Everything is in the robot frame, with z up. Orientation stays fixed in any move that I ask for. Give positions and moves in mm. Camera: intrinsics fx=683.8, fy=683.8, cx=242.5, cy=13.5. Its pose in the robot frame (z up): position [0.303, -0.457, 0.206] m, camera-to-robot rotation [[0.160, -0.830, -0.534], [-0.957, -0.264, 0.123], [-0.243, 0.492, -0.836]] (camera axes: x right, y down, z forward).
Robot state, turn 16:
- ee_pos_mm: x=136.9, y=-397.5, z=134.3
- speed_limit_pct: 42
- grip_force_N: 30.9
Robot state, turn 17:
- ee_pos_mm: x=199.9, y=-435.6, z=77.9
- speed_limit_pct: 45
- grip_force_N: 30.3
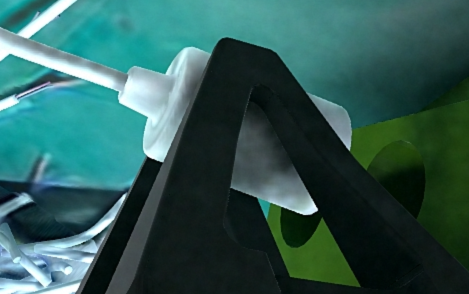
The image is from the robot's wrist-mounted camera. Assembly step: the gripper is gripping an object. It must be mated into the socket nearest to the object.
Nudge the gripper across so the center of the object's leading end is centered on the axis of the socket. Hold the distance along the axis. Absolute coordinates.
x=196.3, y=-434.1, z=77.3
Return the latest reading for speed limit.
45%
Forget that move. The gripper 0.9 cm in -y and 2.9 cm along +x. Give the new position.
x=228.9, y=-444.6, z=77.9
